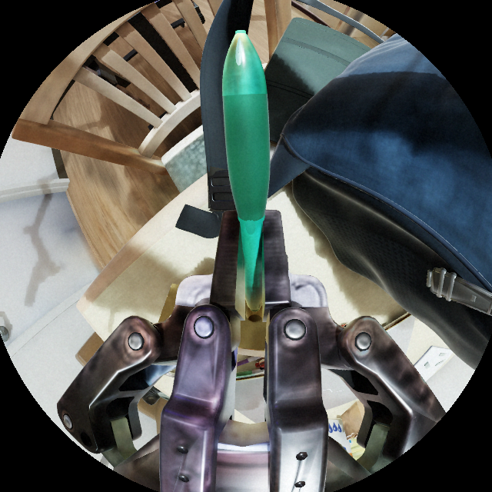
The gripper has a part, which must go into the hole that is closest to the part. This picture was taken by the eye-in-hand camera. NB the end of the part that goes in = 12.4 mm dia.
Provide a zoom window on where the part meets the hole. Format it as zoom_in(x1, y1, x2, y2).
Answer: zoom_in(210, 260, 310, 360)
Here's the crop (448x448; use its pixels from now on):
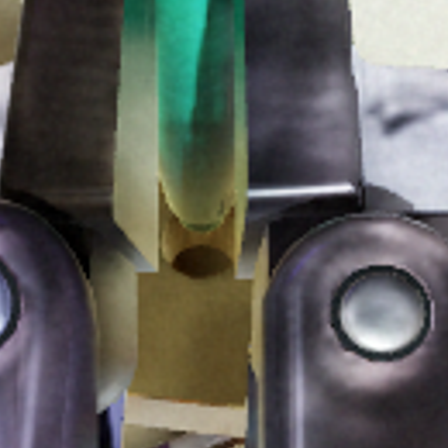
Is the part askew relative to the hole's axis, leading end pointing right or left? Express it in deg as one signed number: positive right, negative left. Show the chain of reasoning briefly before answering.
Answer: Leading end at (201, 213)
50 mm back along its center line: (195, 48)
If it were straight, that would be at (198, 49)
The difference has a component of 2.1 px left
At about 8.95 px/mm, that's 2.1 / 8.95 = 0.2 mm
Its tail end leans asin(0.2 / 50) = 0° that way
Final answer: 0
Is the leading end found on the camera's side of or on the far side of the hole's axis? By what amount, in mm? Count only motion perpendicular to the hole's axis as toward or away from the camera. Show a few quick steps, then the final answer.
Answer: Leading end at (201, 213), hole at (201, 241)
Gap along the axis ≈ 3.7 mm
Pushed straight in, it lands at (201, 220)
Its miss has a component of 20.3 px away from the camera
Scale that way ≈ 5.49 px/mm
Offset = 20.3 / 5.49 = 3.7 mm
Final answer: 3.7 mm to the far side
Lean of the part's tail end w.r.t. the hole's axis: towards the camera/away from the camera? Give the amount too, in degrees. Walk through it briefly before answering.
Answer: If it were straight, the part would be seen about 21° from end-on
It's seen about 21° from end-on
Its tail end leans 21 - 21 = 0°
Final answer: 0°
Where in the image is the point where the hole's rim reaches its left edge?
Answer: (161, 241)
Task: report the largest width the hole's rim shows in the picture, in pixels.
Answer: 80
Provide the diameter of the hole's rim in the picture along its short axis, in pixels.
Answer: 73
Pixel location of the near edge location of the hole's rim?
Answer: (201, 278)
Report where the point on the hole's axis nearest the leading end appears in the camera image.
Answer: (201, 233)
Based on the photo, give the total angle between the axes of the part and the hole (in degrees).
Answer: 0
